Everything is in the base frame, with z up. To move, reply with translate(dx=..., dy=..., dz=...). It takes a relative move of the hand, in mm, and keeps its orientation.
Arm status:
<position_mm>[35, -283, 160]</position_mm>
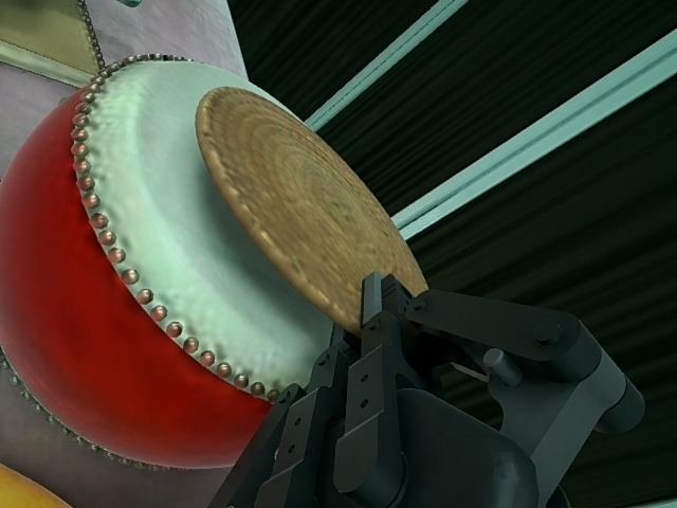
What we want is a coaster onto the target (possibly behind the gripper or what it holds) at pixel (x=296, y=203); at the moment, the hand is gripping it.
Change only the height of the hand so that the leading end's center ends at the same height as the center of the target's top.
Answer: translate(dx=0, dy=0, dz=-22)
